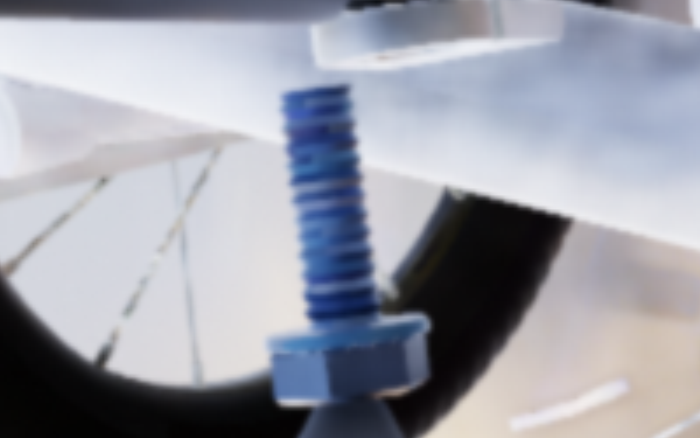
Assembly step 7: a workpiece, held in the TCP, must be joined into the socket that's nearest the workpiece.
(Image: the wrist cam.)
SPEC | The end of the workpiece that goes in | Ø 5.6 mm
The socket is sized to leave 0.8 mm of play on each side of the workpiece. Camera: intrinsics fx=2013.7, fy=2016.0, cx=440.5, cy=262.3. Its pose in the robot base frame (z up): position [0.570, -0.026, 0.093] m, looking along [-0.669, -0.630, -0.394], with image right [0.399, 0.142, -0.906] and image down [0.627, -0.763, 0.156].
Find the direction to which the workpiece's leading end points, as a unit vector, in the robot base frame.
[-0.65, 0.76, -0.02]
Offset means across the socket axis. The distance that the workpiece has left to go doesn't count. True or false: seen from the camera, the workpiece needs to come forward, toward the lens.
True
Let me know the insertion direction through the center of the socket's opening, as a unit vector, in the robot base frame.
[-0.65, 0.76, -0.02]
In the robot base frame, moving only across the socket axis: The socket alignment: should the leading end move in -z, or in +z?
-z
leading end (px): (313, 90)
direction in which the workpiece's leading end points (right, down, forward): [-0.13, -0.99, -0.04]
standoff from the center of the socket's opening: 1.0 mm
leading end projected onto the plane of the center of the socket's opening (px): (312, 76)
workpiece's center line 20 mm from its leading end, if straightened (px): (352, 366)
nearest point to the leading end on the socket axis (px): (408, 68)
